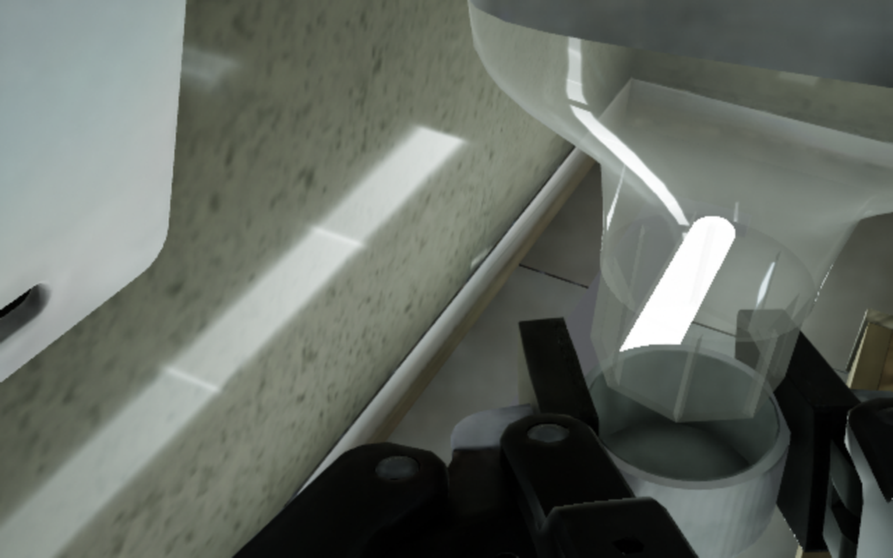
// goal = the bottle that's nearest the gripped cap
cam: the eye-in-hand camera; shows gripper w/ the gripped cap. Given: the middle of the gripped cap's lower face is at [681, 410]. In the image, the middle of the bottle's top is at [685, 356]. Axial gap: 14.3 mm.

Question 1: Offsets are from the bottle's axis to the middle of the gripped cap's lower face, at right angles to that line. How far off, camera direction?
5.5 mm too far from the camera.
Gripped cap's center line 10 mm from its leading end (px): [674, 460]
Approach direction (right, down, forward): [0.05, -0.80, -0.60]
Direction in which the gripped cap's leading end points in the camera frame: [-0.03, -0.81, -0.59]
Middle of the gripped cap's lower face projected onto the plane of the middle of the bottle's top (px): [700, 333]
